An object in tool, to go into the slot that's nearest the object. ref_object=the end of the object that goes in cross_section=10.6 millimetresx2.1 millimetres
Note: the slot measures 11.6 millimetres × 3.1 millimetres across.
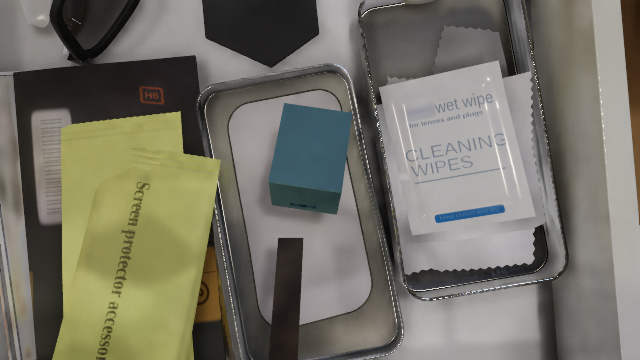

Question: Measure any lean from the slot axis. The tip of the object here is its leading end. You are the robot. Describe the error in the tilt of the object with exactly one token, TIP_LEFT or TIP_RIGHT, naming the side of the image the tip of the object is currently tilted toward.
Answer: TIP_LEFT
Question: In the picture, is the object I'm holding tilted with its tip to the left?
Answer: Yes
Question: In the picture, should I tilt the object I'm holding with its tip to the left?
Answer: No
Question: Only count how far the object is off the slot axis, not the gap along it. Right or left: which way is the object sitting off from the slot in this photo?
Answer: left
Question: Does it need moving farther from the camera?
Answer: Yes.
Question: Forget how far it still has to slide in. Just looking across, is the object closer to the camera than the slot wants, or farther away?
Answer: closer
